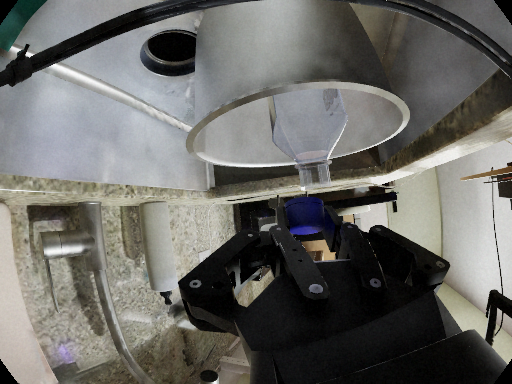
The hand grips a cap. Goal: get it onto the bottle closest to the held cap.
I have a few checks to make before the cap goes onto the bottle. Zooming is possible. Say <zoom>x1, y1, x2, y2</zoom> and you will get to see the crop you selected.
<zoom>250, 140, 370, 260</zoom>
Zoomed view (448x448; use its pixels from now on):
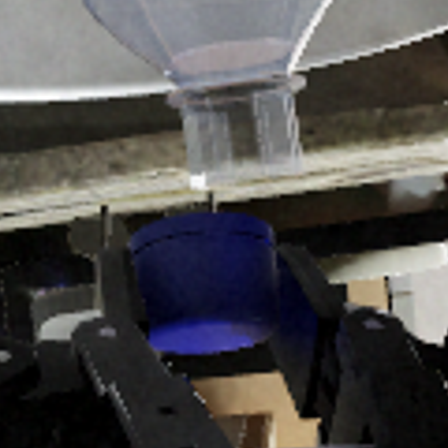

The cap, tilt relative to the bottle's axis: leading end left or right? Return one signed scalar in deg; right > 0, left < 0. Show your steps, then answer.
Leading end at [200, 240]
20 mm back along its center line: [207, 330]
If it were straight, that would be at [210, 332]
The difference has a component of 1.7 px left
At about 4.69 px/mm, that's 1.7 / 4.69 = 0.4 mm
Its tail end leans asin(0.4 / 20) = 1° that way, so its leading end points right
So: 1

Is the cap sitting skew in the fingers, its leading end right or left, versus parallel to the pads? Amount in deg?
0°

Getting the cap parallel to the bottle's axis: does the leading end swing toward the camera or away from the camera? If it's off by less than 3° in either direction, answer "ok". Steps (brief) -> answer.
If it were straight, the cap would be seen about 90° from end-on
It's seen about 69° from end-on
Its tail end leans 90 - 69 = 21° toward the camera, so its leading end points away from the camera
So: toward
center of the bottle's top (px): [248, 181]
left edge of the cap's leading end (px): [129, 248]
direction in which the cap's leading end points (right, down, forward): [0.01, -0.91, 0.42]
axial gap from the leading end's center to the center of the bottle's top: 11.6 mm
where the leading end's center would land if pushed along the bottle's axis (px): [194, 187]
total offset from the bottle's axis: 13.0 mm
